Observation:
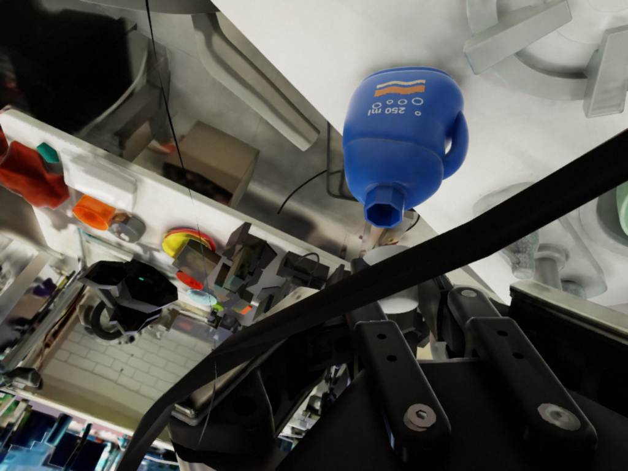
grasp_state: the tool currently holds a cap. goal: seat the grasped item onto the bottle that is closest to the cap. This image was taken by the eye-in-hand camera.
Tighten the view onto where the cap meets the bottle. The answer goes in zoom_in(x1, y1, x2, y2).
zoom_in(280, 160, 470, 350)
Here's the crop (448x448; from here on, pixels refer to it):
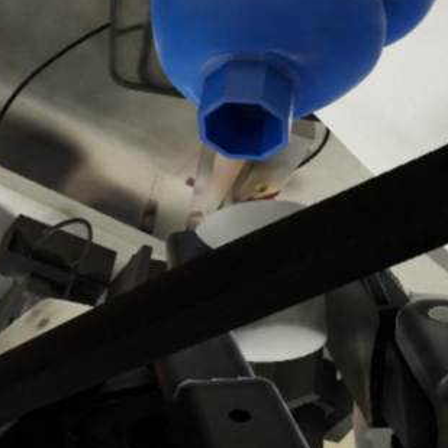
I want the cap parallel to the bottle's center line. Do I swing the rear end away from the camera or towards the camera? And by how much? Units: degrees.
towards, 8°
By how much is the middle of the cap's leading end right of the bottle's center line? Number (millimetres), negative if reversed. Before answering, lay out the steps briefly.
Leading end at (259, 229), bottle at (243, 130)
Gap along the axis ≈ 22.9 mm
Pushed straight on, it lands at (271, 142)
Its miss has a component of 30.2 px right
Scale that way ≈ 4.88 px/mm
Offset = 30.2 / 4.88 = 6.2 mm
So: 6.2
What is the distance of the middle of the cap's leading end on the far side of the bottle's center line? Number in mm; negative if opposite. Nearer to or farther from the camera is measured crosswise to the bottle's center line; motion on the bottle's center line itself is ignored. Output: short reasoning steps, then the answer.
Leading end at (259, 229), bottle at (243, 130)
Gap along the axis ≈ 22.9 mm
Pushed straight on, it lands at (271, 142)
Its miss has a component of 8.9 px away from the camera
Scale that way ≈ 3.23 px/mm
Offset = 8.9 / 3.23 = 2.8 mm
So: 2.8
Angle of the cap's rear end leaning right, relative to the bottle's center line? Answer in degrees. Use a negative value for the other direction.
14
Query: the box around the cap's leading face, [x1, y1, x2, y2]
[194, 197, 325, 257]
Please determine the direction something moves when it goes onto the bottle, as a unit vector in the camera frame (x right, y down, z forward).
[0.24, -0.76, 0.60]
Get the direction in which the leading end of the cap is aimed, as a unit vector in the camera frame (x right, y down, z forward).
[-0.01, -0.86, 0.52]
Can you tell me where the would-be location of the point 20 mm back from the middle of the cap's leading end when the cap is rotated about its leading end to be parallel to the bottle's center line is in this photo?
(247, 318)
